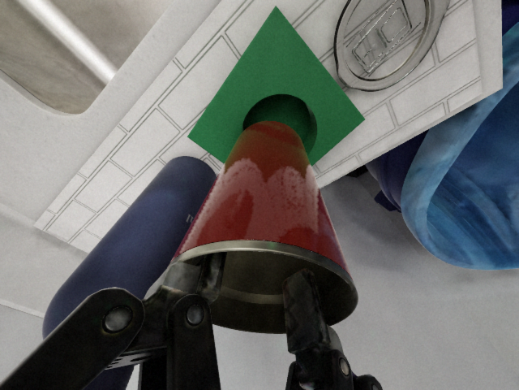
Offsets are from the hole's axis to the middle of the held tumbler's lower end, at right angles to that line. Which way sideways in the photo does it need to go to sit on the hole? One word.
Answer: right
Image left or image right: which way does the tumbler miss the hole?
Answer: Image left
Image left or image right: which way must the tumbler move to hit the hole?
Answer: Image right
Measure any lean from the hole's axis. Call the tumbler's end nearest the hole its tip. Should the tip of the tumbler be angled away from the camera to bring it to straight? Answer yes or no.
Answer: yes
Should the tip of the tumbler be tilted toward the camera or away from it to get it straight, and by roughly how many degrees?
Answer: Away from the camera, 4°
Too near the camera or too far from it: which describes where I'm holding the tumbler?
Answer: Too far from it.
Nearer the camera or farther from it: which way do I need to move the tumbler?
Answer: Nearer the camera.
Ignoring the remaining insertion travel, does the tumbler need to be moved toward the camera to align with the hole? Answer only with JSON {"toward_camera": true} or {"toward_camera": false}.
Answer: {"toward_camera": true}
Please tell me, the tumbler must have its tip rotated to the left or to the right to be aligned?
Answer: To the left.
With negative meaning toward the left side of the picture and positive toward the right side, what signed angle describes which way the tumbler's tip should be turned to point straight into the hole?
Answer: -6°
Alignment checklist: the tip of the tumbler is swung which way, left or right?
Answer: right
